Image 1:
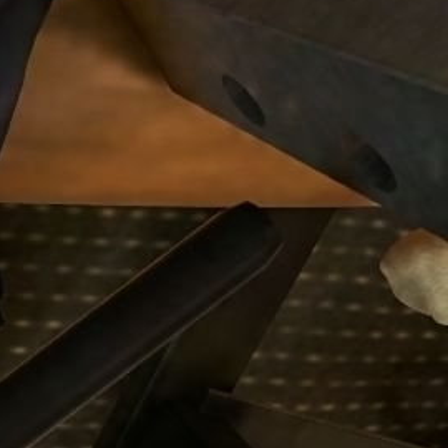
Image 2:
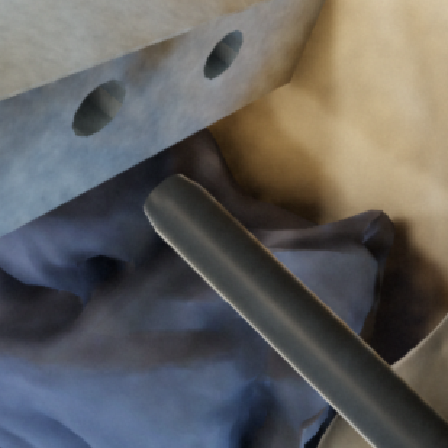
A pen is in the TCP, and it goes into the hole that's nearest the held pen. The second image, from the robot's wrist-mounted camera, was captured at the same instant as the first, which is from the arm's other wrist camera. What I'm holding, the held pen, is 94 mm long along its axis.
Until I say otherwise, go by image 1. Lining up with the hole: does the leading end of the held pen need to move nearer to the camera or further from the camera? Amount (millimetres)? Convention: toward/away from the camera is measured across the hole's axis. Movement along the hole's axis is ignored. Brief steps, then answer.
Image 1: leading end at [262, 223], hole at [367, 162]
Image 2: leading end at [162, 193], hole at [99, 108]
Let g be the gap along the axis, d the offset away from image 1's camera, and s the offset downward in image 1
s ≈ -2.2 mm
In image 1 it looks 16.6 mm out along the axis: 0.95 g + 0.31 d = 16.6
In image 2 it looks 4.3 mm across the axis (down is positive): -1.0 d - 0.08 s = 4.3
Solving: g = 18.8 mm, d = -4.1 mm
=> further, 4.1 mm

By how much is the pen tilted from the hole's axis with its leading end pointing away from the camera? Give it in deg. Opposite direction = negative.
4

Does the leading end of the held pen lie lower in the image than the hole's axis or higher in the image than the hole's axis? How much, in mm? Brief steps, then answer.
Leading end at [262, 223], hole at [367, 162]
Gap along the axis ≈ 18.9 mm
Pushed straight in, it lands at [364, 145]
Its miss has a component of 14.6 px toward the top of the picture
Scale that way ≈ 6.66 px/mm
Offset = 14.6 / 6.66 = 2.2 mm
=> higher, 2.2 mm
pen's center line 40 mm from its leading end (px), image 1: [55, 382]
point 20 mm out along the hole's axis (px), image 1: [261, 242]
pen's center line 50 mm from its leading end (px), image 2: [372, 397]
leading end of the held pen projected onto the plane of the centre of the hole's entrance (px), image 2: [87, 129]

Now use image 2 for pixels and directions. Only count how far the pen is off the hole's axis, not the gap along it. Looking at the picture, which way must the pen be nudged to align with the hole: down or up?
Up

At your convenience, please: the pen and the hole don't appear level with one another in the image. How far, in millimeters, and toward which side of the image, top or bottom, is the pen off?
Toward the bottom, 4.2 mm
